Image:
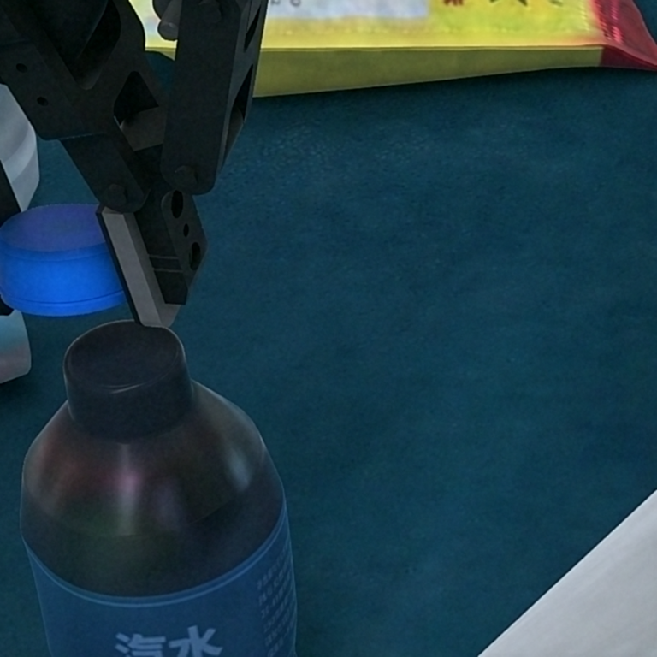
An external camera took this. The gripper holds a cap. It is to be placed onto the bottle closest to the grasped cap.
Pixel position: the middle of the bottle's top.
x=121, y=352

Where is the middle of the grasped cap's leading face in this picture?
x=76, y=286

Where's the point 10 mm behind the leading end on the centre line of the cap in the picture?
x=70, y=245

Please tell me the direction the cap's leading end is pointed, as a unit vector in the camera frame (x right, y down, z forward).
[0.08, 0.91, 0.40]

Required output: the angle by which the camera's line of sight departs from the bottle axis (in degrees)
53

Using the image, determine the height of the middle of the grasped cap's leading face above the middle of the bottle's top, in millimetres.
15.3

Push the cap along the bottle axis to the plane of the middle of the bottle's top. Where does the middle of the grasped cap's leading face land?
x=86, y=339

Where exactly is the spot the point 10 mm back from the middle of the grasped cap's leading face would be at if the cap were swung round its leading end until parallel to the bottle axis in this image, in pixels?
x=69, y=250

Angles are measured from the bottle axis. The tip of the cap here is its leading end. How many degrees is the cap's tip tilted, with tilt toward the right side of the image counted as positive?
-3°

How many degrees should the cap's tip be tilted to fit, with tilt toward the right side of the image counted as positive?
3°

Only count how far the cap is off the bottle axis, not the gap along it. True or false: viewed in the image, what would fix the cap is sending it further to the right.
True

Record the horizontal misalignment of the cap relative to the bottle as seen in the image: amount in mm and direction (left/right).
7.5 mm left

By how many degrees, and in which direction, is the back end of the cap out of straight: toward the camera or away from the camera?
13°, away from the camera

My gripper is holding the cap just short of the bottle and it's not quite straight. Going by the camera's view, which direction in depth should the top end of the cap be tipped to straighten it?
Toward the camera

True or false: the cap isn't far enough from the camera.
False

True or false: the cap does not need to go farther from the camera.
True
